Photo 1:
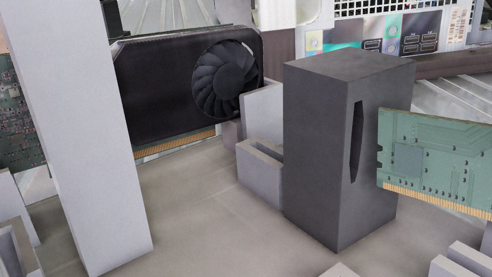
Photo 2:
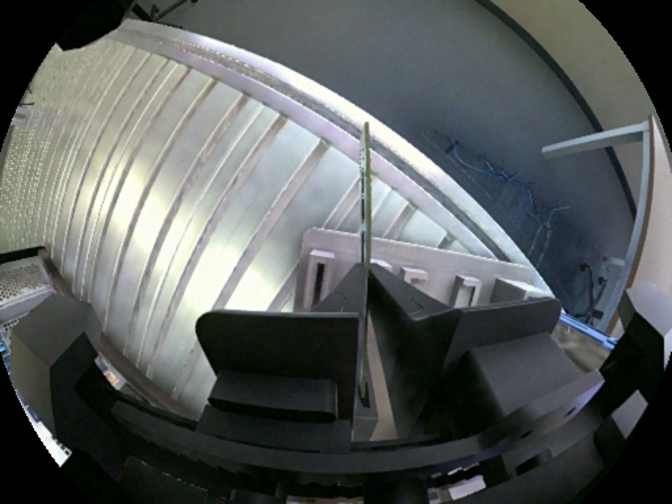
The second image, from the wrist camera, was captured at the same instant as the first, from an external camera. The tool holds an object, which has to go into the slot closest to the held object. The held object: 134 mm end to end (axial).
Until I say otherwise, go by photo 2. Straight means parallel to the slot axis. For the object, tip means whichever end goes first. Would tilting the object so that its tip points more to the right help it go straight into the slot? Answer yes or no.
no

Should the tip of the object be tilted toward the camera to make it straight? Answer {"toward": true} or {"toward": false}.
{"toward": true}

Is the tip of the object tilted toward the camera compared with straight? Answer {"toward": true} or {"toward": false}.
{"toward": false}

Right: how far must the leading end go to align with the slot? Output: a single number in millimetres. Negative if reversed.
+2.8

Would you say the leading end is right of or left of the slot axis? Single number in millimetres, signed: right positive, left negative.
-2.8
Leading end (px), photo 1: x=377, y=148
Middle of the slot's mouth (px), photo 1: x=356, y=143
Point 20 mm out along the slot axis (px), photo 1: x=403, y=163
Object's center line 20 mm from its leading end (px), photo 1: x=434, y=161
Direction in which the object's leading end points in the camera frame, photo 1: [-0.71, -0.20, 0.67]
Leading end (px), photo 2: x=361, y=379
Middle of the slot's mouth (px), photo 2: x=363, y=388
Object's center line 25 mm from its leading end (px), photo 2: x=362, y=346
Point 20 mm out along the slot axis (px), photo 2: x=370, y=363
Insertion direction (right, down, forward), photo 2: [-0.16, 0.98, 0.14]
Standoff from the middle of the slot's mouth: 7.4 mm
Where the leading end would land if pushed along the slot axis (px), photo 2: x=358, y=388
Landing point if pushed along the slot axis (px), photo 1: x=361, y=141

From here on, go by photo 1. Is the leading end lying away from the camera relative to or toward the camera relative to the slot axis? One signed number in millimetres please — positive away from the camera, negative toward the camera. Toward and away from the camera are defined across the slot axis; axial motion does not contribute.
+2.5

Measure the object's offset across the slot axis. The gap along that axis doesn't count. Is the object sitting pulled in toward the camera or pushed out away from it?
Pushed out away from the camera, 2.5 mm.

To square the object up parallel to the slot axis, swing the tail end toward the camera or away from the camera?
Toward
